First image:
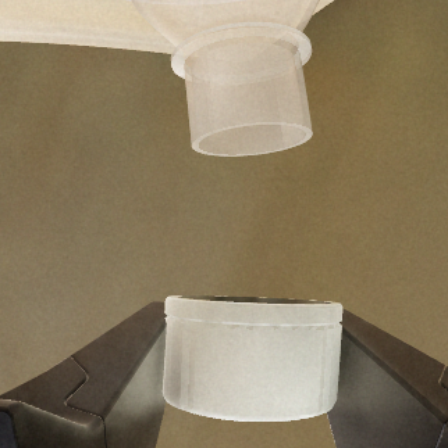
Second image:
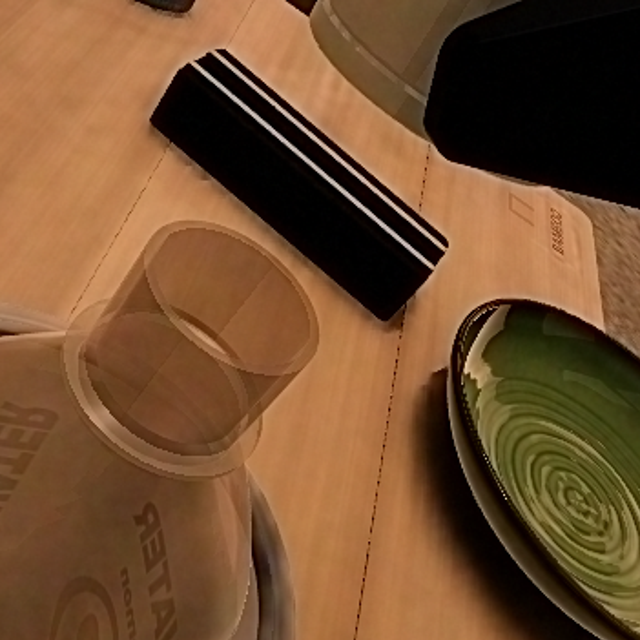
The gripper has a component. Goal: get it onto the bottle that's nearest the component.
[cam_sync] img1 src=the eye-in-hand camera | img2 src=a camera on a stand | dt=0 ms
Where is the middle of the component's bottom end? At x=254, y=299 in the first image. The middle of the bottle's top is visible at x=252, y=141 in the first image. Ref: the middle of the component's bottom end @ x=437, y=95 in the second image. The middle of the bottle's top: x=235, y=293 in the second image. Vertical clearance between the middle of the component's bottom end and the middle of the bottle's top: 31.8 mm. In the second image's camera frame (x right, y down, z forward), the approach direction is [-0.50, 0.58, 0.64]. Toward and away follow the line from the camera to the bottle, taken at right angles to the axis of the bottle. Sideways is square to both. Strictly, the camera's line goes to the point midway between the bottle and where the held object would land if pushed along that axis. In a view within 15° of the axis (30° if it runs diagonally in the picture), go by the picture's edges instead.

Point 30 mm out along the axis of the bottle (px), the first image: x=267, y=288
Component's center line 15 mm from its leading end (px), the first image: x=250, y=380
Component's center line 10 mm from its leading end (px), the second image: x=493, y=11
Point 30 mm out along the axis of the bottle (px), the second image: x=381, y=106
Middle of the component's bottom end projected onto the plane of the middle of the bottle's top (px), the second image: x=280, y=287
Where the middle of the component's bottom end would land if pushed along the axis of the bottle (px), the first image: x=237, y=131
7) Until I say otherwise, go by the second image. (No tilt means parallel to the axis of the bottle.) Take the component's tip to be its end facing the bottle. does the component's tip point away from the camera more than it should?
no
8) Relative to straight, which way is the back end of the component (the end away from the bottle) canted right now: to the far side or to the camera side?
Far side
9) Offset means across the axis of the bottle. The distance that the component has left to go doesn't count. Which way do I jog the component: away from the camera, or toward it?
toward
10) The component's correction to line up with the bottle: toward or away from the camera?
Toward
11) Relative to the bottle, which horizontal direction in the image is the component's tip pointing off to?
Right
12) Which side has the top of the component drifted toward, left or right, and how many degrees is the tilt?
Left, 5°
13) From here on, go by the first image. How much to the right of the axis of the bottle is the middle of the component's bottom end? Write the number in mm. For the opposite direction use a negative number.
-3
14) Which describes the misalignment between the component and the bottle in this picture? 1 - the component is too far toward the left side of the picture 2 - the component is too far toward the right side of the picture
1
